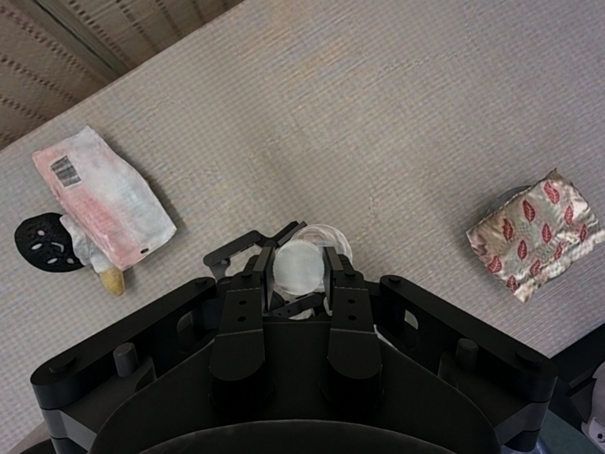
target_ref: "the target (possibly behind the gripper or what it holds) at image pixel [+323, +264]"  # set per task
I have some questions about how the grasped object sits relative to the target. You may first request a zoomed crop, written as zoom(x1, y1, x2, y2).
zoom(230, 210, 370, 350)
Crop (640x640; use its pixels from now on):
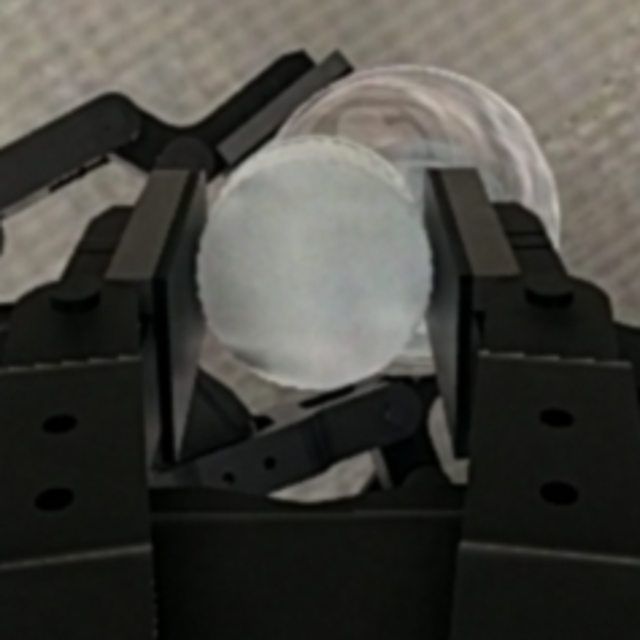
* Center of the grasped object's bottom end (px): (315, 245)
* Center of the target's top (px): (427, 250)
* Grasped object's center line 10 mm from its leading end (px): (313, 263)
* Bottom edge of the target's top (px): (427, 336)
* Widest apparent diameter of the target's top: 170 px
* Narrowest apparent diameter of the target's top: 167 px
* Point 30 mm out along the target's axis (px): (450, 283)
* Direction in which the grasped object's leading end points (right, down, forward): [0.01, -0.09, 1.00]
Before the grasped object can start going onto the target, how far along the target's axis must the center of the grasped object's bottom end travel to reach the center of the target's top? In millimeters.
Unclear from nearly end-on: roughly 0 to 18 mm. A side view would help.
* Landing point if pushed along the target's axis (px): (315, 236)
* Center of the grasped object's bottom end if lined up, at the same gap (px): (434, 260)
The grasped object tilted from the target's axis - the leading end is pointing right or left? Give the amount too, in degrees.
1° right
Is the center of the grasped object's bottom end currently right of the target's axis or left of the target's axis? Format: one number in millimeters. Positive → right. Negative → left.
-16.5
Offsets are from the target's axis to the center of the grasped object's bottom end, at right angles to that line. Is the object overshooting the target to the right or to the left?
left
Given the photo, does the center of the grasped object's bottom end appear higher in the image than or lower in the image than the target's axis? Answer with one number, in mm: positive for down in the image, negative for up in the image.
-2.1
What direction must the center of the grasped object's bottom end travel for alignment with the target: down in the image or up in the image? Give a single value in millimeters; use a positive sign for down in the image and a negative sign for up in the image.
2.1
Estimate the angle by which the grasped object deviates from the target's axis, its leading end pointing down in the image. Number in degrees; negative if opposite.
-6
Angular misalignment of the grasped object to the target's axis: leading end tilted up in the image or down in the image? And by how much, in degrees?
6° up
